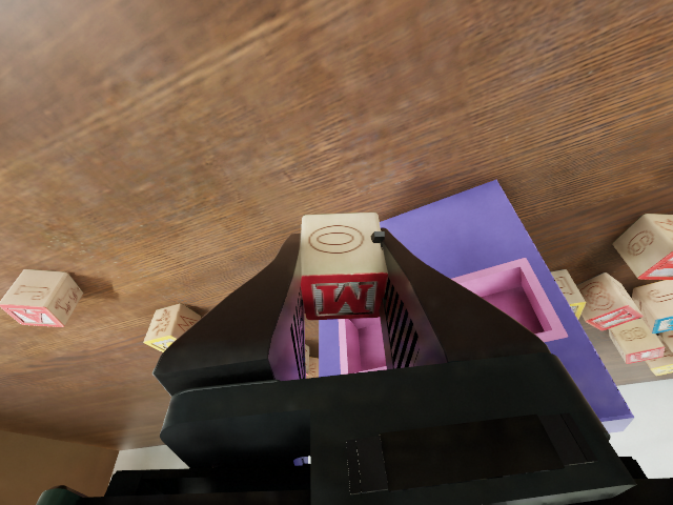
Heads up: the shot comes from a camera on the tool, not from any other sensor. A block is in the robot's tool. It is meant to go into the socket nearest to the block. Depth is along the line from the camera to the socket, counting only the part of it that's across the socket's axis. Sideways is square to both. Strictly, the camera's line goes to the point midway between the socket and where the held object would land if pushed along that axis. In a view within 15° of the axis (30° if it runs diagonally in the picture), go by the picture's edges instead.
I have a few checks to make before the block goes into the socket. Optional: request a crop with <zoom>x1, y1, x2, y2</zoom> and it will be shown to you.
<zoom>250, 180, 440, 370</zoom>
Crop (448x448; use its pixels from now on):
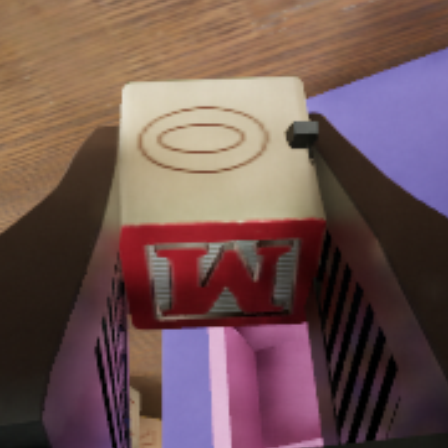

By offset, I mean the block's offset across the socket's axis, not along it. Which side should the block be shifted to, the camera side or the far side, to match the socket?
The camera side, 5.1 mm.

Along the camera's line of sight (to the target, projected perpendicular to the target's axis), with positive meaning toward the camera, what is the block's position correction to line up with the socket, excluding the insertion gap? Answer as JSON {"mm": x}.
{"mm": 5.1}

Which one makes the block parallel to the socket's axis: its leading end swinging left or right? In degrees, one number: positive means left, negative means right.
-21.2

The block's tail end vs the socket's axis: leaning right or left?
right

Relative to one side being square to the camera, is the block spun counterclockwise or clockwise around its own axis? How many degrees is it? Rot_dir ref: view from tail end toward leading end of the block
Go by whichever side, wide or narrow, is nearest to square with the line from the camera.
counterclockwise, 1.9°

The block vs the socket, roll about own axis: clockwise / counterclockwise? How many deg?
clockwise, 0.2°

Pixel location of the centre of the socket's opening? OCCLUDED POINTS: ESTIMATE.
x=296, y=367

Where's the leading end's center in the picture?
x=217, y=255

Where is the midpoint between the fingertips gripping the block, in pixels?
x=212, y=151

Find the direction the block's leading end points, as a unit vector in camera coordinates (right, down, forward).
[0.02, 0.65, 0.76]

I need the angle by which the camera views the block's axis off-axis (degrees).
34.3°

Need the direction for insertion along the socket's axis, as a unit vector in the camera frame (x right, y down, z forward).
[0.44, 0.57, 0.69]

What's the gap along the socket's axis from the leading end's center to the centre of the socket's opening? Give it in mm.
37.5 mm

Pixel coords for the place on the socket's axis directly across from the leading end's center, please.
x=219, y=283

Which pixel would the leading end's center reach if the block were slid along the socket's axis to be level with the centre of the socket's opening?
x=293, y=341
